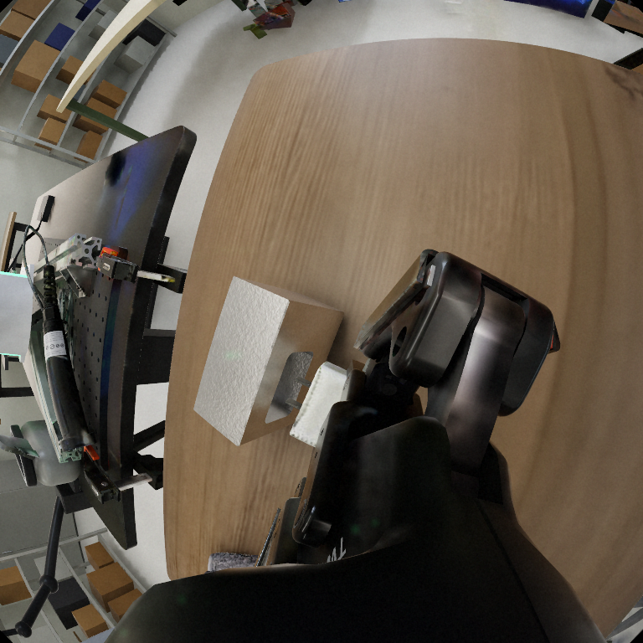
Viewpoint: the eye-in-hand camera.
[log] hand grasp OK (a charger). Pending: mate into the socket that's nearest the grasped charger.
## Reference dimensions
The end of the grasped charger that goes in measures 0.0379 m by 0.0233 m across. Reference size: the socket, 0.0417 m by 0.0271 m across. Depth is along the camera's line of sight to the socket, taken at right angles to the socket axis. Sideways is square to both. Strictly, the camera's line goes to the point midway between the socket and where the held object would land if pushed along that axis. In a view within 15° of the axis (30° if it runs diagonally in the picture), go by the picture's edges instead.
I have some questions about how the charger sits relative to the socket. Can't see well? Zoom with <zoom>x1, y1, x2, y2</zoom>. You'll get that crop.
<zoom>200, 320, 370, 490</zoom>
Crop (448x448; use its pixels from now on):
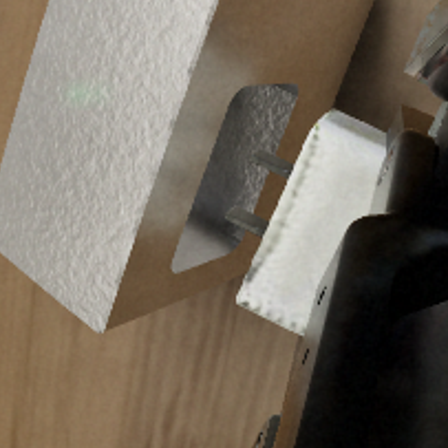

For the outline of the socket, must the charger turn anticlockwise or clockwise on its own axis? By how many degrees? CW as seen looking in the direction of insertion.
2° anticlockwise

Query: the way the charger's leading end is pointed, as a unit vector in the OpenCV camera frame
[-0.90, -0.40, 0.16]

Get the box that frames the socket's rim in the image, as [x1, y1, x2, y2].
[166, 81, 304, 277]

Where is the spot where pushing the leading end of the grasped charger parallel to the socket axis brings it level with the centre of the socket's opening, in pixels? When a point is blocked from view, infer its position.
(216,168)

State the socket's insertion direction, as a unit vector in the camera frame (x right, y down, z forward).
[-0.82, -0.37, 0.43]

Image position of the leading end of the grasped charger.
(241,183)

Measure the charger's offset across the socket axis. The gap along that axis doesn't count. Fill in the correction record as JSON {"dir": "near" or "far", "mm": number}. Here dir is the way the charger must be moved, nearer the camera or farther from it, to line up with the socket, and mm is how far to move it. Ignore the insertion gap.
{"dir": "far", "mm": 10}

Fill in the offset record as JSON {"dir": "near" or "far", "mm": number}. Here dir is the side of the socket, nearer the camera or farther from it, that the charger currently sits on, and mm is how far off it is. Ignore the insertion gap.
{"dir": "near", "mm": 10}

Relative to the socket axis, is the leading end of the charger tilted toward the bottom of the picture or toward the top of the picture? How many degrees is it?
4° down

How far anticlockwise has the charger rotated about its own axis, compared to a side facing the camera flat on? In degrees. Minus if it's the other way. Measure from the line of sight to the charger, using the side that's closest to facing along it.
20

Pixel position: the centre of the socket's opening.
(237,177)

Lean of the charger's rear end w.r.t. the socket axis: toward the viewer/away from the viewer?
Away

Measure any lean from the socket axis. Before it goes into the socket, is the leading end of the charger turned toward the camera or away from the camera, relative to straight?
toward

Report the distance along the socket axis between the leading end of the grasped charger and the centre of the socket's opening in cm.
0.6 cm

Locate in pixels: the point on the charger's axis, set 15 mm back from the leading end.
(313,218)

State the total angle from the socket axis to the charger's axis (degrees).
16
